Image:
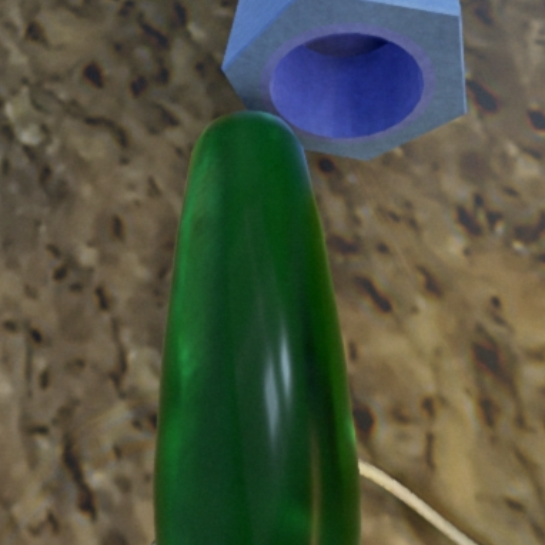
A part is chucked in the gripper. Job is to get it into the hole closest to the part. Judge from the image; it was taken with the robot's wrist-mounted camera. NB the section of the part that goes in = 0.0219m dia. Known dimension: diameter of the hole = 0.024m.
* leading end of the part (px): x=246, y=132
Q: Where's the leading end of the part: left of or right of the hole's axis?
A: left
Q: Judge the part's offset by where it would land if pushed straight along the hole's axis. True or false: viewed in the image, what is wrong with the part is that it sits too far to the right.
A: False
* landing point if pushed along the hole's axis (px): x=250, y=112
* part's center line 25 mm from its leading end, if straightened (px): x=220, y=269
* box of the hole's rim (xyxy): [269, 32, 424, 138]
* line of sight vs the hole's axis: 47°
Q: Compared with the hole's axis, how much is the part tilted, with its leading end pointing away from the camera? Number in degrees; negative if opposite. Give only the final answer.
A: -1
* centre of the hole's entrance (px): x=343, y=92
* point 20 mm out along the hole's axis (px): x=339, y=199
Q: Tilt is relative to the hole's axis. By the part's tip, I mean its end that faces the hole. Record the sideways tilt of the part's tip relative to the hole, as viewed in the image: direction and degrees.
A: Left, 10°
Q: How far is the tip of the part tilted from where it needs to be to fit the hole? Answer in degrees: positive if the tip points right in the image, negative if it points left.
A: -10°
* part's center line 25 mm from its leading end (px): x=250, y=271
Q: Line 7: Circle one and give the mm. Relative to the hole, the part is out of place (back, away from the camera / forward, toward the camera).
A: Back, away from the camera, 7.3 mm
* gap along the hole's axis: 4.7 mm
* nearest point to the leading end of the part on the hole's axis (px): x=342, y=114
